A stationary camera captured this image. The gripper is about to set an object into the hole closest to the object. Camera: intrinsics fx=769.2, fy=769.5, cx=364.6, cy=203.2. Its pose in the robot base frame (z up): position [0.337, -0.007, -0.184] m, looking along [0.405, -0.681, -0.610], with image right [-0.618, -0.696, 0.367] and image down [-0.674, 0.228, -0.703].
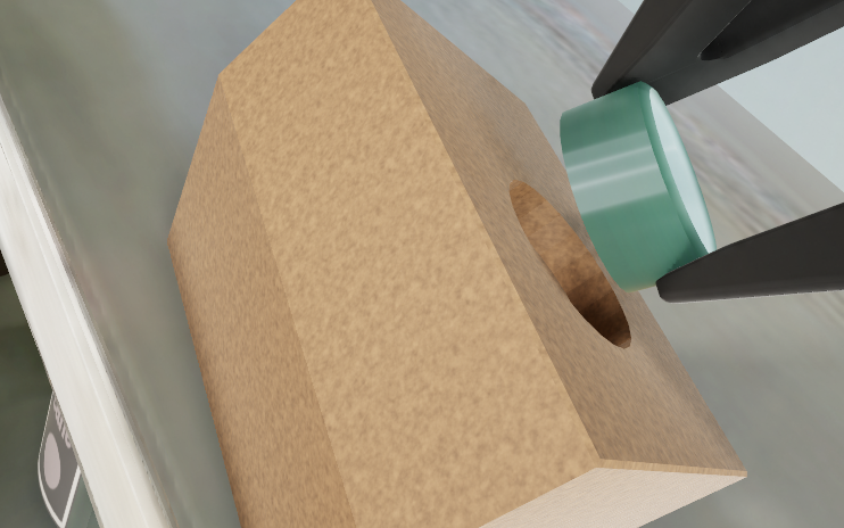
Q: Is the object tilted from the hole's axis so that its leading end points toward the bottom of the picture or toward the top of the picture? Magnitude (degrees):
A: Up, 15.4°
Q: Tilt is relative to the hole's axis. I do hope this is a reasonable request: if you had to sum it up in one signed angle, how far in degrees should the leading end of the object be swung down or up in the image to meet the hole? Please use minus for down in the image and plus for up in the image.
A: -15.4°
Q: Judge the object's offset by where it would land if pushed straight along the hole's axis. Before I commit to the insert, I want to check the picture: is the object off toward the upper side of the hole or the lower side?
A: It's off toward the upper side in the picture.
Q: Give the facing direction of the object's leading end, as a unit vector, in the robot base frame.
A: [0.48, 0.32, -0.81]
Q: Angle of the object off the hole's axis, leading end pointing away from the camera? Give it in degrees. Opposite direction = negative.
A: +3.6
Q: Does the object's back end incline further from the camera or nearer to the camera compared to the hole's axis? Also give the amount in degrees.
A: Nearer, 3.6°
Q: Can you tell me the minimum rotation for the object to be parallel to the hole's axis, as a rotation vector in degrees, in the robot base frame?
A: [1, 14, 6]
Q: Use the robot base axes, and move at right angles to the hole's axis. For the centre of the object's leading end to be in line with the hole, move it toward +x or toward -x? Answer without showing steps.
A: -x
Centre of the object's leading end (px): (600,199)
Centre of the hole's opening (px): (570,260)
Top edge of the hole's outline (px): (513,179)
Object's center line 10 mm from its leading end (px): (669,176)
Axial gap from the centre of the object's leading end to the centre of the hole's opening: 8.9 mm
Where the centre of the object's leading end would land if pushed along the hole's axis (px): (549,233)
